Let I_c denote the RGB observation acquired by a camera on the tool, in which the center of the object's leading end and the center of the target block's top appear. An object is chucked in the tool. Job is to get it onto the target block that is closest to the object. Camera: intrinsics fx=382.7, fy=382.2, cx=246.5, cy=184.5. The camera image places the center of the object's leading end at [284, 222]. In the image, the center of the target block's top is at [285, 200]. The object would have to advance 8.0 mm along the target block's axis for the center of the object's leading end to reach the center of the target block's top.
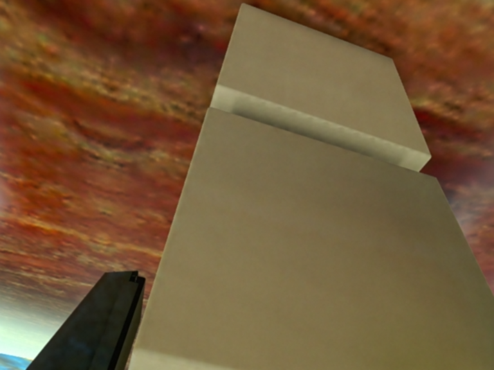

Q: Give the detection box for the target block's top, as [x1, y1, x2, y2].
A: [171, 83, 435, 275]

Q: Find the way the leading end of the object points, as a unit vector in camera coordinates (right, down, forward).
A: [0.08, -0.64, 0.77]

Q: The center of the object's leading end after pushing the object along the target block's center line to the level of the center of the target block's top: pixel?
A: [285, 203]

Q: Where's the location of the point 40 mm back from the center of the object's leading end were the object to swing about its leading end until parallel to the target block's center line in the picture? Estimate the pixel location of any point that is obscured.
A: [280, 362]

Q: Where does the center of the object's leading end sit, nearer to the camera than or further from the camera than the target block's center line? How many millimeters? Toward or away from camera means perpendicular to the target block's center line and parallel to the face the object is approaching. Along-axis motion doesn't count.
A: Further, 1.3 mm

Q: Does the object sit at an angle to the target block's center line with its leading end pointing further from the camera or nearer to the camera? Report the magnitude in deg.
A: Further, 4°

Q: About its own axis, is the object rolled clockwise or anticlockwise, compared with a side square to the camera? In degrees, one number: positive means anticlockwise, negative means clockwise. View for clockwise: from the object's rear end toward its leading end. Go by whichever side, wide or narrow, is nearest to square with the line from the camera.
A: -21

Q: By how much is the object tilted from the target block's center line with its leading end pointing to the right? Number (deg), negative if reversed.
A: -1
